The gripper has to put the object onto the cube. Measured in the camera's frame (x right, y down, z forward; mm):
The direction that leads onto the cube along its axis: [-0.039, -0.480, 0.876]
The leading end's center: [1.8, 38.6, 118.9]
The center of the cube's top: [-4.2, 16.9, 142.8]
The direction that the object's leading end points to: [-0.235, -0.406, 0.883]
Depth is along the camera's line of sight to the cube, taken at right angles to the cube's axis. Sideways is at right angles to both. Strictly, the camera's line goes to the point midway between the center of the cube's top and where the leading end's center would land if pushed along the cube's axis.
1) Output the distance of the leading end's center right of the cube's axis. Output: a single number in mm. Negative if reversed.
4.5

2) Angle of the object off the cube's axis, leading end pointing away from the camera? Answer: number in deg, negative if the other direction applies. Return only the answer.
4

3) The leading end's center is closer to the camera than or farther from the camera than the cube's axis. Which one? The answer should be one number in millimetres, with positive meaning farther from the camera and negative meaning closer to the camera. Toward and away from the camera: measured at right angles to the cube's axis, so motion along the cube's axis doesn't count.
7.7

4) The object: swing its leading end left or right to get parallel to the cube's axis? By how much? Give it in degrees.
Right, 11°
